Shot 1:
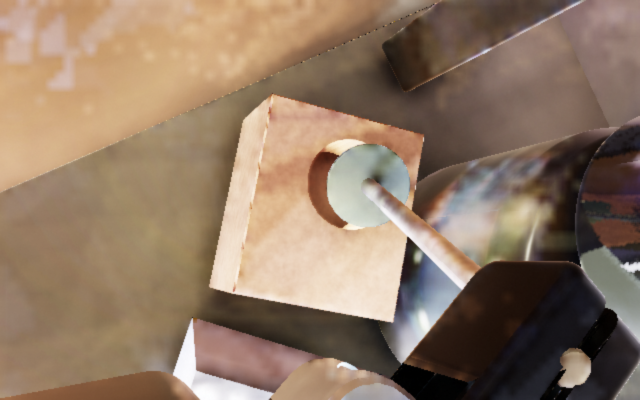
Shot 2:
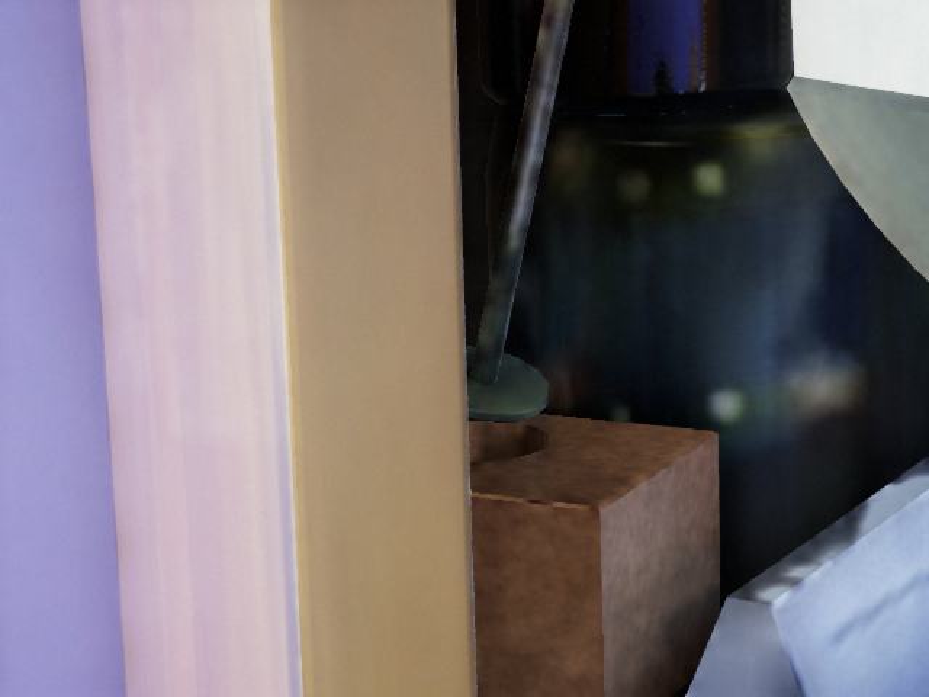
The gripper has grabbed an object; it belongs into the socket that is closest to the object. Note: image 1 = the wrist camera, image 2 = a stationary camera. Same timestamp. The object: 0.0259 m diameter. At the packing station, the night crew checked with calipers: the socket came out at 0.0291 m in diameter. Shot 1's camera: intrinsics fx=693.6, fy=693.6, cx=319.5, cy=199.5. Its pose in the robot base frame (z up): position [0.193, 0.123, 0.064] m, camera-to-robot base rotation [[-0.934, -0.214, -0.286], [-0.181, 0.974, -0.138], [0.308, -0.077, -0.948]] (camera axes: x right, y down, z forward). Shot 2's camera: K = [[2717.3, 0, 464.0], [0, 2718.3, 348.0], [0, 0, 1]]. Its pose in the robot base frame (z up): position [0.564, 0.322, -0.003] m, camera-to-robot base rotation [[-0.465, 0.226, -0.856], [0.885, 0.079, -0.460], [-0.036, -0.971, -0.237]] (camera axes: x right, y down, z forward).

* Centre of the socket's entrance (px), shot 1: (350, 184)
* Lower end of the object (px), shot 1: (367, 185)
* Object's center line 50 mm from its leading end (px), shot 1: (407, 221)
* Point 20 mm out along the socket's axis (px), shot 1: (374, 177)
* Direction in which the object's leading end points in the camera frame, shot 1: [-0.12, -0.19, 0.97]
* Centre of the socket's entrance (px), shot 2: (474, 441)
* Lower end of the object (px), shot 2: (481, 387)
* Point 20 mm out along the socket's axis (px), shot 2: (470, 339)
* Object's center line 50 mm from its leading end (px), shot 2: (530, 151)
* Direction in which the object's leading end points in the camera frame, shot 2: [-0.17, 0.87, 0.47]
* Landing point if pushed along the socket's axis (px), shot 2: (483, 439)
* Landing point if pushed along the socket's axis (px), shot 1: (355, 188)
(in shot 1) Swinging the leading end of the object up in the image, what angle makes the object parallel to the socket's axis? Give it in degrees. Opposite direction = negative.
-12
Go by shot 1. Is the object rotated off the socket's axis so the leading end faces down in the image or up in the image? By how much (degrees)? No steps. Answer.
Up, 12 degrees
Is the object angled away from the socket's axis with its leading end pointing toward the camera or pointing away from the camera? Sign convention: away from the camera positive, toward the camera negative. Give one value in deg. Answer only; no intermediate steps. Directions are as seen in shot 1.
15
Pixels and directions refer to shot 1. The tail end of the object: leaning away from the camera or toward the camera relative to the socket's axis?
Toward
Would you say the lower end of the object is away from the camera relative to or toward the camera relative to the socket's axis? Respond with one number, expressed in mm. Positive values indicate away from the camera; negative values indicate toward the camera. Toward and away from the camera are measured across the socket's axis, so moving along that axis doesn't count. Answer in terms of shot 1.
1.3
